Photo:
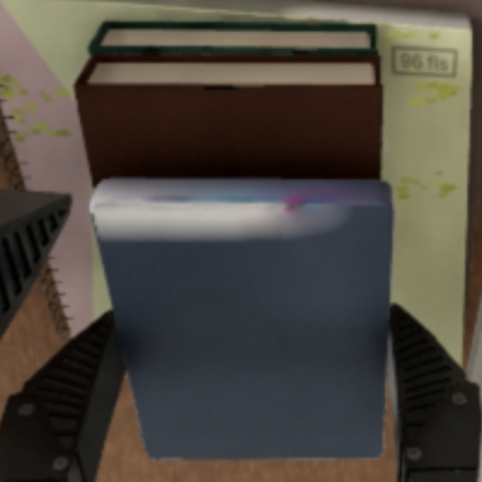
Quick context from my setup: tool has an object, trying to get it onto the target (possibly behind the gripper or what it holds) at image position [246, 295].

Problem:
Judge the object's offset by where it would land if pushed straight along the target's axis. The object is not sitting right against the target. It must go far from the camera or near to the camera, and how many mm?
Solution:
Near to the camera, by 5.4 mm.
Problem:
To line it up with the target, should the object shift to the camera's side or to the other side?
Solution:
the camera's side
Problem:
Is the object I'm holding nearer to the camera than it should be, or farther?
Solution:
It's farther than it should be.
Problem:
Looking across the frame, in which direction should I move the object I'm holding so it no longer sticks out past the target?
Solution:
To the left.
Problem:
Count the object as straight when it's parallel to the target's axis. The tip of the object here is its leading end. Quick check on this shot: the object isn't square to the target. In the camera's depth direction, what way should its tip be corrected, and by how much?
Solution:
Away from the camera, 4°
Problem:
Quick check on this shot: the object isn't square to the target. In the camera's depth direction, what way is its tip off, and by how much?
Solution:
Toward the camera, 4°
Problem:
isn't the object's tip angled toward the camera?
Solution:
yes
